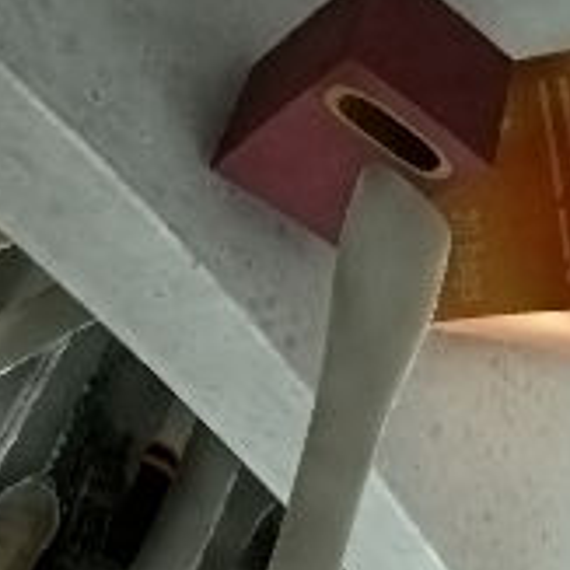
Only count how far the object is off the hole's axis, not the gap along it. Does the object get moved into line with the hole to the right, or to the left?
left

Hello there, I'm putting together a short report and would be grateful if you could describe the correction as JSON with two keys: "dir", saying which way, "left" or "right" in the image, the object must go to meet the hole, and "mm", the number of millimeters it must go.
{"dir": "left", "mm": 6.6}

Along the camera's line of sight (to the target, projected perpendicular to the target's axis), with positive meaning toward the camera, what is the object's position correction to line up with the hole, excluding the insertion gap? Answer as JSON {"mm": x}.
{"mm": 7.0}

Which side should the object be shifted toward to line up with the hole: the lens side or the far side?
the lens side

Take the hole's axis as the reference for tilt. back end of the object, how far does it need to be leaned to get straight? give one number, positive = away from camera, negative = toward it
+14°

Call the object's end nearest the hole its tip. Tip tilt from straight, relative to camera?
14° away from the camera.
